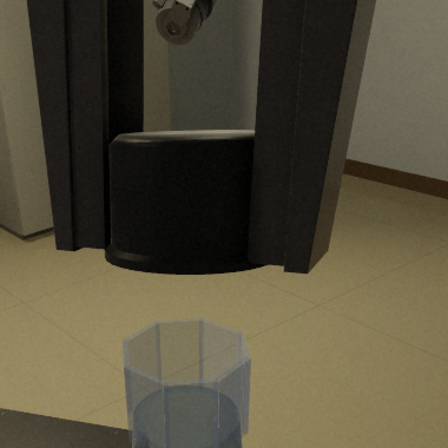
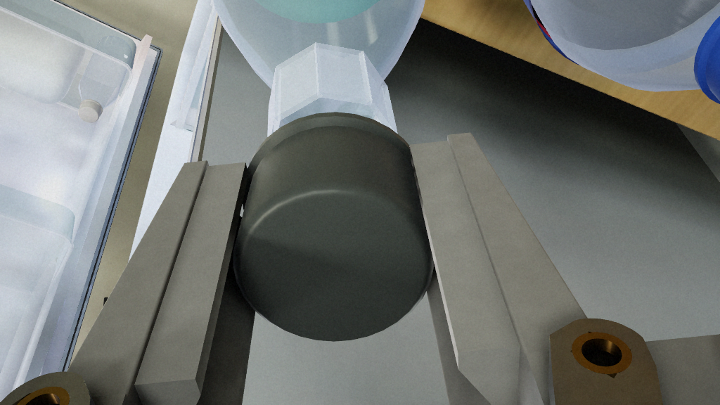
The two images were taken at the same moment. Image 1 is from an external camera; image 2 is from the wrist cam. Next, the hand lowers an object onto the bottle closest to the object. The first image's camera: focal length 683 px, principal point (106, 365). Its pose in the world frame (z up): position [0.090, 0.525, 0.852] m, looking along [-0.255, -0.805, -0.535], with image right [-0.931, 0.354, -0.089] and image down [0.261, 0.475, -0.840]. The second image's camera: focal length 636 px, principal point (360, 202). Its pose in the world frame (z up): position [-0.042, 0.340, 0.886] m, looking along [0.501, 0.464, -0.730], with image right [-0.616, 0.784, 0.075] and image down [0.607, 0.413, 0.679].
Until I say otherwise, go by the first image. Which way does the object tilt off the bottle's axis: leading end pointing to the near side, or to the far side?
Near side

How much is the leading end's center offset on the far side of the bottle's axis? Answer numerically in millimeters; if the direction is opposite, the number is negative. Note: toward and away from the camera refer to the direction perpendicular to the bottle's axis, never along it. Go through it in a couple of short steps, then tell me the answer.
The first image: leading end at (189, 255), bottle at (184, 348)
The second image: leading end at (335, 197), bottle at (332, 147)
Let g be the gap along the axis, d the offset away from the first image's camera, and s the offset to the right in the first image
s ≈ 1.6 mm
In the first image it looks 20.8 mm out along the axis: 0.85 g + 0.52 d = 20.8
In the second image it looks 10.3 mm out along the axis: 0.62 g - 0.72 d - 0.33 s = 10.3
Solving: g = 22.1 mm, d = 4.0 mm
So: 4.0

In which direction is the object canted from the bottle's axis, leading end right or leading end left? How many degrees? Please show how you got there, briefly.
Leading end at (189, 255)
20 mm back along its center line: (191, 162)
If it were straight, that would be at (187, 166)
The difference has a component of 4.2 px right
At about 4.78 px/mm, that's 4.2 / 4.78 = 0.9 mm
Its back end leans asin(0.9 / 20) = 3° that way, so its leading end points left
So: 3 degrees left
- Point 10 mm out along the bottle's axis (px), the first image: (183, 311)
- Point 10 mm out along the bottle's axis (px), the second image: (334, 174)
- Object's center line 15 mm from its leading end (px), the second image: (334, 238)
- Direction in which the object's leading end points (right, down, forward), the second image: [-0.02, -0.51, 0.86]
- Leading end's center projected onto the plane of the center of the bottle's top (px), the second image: (331, 133)
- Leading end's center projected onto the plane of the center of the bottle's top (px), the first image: (191, 340)

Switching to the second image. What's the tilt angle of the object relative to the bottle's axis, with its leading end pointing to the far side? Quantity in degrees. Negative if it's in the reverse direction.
12

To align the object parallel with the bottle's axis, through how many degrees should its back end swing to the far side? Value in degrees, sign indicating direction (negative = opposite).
12
